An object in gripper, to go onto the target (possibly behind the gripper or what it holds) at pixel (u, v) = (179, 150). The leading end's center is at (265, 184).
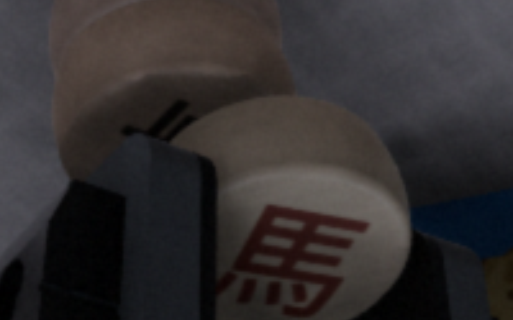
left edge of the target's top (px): (59, 168)
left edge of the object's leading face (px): (143, 205)
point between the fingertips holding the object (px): (259, 295)
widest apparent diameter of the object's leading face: 249 px
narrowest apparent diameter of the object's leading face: 173 px
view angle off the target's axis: 51 deg
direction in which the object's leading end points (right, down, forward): [-0.10, -0.67, 0.74]
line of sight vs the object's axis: 46 deg
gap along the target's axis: 5.4 mm
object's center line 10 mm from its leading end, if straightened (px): (280, 268)
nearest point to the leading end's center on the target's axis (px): (184, 192)
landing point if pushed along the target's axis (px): (258, 142)

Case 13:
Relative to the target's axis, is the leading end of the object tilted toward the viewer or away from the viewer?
away

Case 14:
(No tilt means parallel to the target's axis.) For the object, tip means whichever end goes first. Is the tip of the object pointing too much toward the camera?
No

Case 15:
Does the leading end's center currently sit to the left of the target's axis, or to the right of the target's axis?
right

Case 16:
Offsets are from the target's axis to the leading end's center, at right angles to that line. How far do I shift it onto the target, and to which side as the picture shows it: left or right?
8.0 mm to the left

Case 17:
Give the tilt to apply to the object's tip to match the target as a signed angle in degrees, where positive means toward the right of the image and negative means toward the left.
+2°
